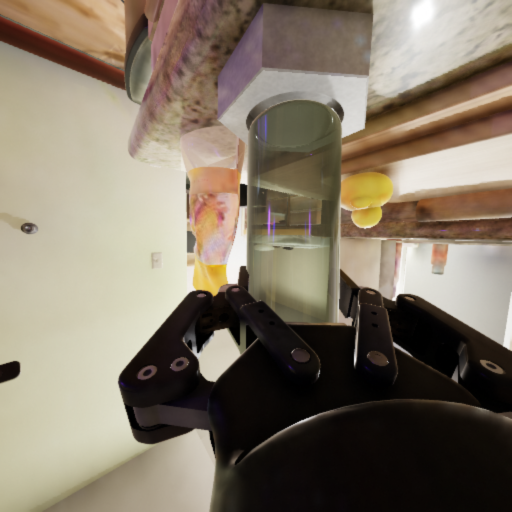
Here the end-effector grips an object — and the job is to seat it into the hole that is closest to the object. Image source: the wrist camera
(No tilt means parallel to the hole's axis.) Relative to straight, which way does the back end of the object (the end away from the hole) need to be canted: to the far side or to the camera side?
Far side
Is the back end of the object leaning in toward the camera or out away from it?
toward
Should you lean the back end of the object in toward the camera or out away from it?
away
